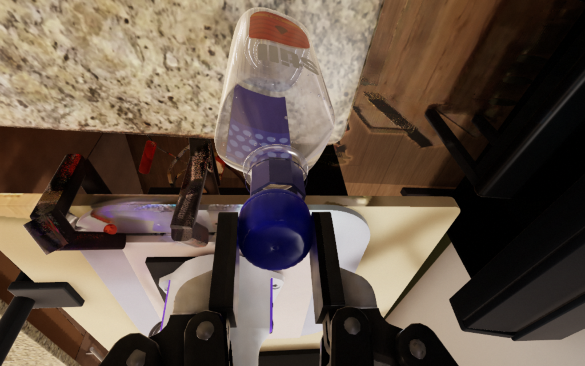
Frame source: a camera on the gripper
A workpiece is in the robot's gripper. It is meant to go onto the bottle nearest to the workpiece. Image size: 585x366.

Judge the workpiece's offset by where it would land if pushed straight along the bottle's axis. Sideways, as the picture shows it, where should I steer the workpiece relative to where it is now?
Further right
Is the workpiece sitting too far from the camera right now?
Yes
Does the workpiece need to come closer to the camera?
Yes.
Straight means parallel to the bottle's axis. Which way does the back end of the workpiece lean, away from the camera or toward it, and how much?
Toward the camera, 14.3 degrees.
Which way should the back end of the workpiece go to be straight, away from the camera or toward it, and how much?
Away from the camera, 14.3 degrees.
